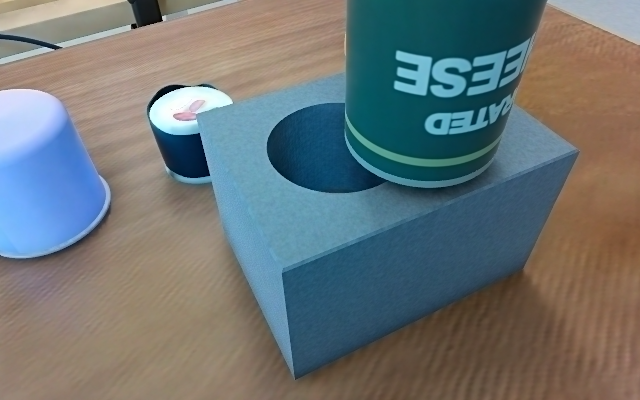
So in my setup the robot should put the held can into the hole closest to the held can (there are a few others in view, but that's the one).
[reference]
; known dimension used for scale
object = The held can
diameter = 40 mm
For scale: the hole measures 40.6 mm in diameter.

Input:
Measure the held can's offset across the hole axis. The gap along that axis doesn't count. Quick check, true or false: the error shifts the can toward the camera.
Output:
True

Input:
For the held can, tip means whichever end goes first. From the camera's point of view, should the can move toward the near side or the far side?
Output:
Toward the far side.

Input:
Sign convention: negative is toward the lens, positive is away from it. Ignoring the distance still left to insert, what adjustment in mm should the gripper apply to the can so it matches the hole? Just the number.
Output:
2

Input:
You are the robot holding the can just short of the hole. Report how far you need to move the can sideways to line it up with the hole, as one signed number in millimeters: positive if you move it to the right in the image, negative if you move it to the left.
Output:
-22 mm

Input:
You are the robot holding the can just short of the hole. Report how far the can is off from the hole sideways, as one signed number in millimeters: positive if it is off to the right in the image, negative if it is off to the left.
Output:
+22 mm

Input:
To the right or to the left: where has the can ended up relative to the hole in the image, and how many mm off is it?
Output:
To the right, 22 mm

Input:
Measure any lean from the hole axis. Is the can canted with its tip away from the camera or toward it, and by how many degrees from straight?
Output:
Tip away from the camera, 3°
